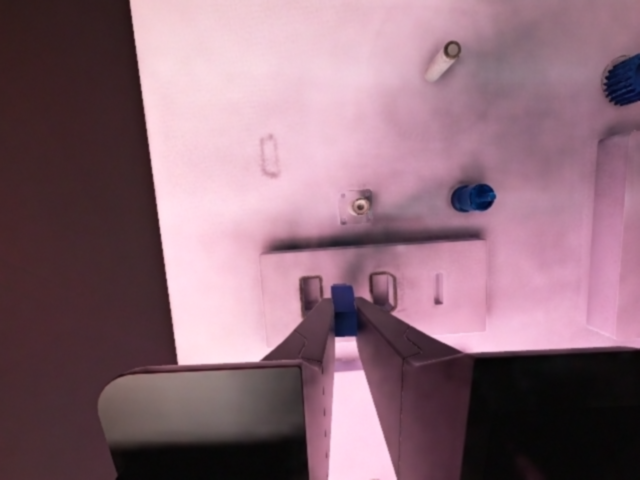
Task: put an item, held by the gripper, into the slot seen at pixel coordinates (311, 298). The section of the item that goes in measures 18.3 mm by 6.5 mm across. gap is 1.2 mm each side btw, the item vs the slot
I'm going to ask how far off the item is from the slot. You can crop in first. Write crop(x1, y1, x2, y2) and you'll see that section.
crop(280, 220, 390, 330)
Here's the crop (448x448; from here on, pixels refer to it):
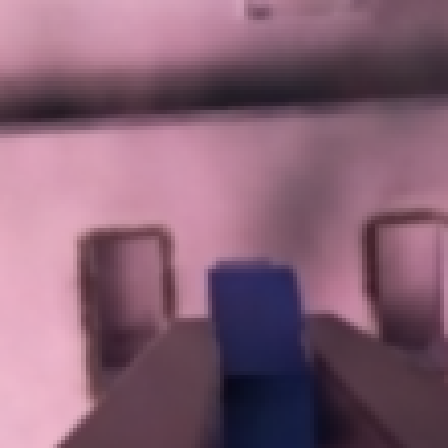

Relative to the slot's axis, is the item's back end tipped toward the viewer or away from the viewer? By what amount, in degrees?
Toward, 3°

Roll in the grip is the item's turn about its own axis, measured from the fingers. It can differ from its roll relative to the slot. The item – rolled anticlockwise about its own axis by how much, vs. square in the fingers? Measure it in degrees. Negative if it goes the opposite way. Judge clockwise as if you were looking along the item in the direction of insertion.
-1
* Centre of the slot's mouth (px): (129, 319)
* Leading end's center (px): (244, 335)
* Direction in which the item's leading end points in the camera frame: [0.00, -0.07, 1.00]
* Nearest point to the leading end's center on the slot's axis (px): (130, 340)
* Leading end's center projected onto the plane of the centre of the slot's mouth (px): (237, 314)
